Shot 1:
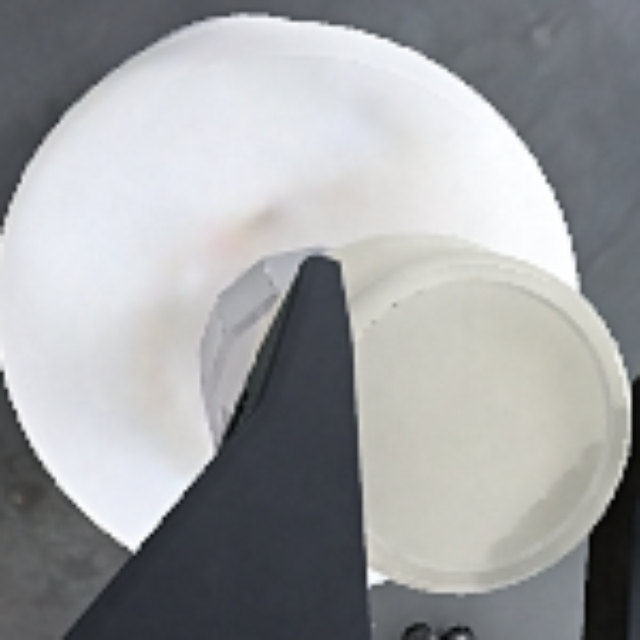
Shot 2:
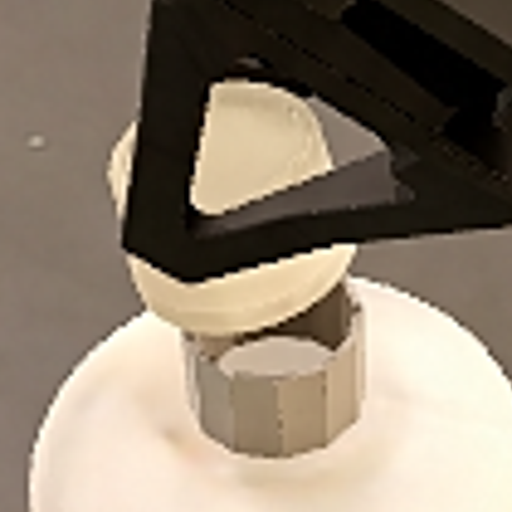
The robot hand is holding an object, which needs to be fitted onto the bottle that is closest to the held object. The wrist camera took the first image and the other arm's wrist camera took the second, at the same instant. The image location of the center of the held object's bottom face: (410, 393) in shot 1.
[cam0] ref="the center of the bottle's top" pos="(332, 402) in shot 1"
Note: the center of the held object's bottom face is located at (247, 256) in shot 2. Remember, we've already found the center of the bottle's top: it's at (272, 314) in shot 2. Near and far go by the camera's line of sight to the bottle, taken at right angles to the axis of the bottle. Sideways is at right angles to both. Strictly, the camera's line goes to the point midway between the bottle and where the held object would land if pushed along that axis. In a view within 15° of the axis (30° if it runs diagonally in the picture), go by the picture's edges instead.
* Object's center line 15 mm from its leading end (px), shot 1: (444, 413)
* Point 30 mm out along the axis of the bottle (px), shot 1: (370, 493)
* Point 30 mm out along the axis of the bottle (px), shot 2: (263, 190)
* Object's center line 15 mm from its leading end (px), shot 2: (228, 193)
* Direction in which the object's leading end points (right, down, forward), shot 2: [0.14, 0.65, 0.75]
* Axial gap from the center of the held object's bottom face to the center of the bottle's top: 6.3 mm
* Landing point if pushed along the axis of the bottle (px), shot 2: (249, 282)
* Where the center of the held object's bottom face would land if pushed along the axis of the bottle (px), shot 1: (400, 378)

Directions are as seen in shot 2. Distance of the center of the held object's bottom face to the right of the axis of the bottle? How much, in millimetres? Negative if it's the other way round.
-3.6

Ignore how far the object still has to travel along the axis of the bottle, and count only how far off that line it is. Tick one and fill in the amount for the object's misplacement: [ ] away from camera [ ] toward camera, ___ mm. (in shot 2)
Away from camera, 8.5 mm

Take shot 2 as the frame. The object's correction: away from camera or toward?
Toward the camera.

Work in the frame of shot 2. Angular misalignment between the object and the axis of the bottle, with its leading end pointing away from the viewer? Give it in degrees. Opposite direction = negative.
-2.5

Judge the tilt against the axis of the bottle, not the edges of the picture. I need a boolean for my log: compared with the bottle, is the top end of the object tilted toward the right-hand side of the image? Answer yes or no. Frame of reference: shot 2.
no
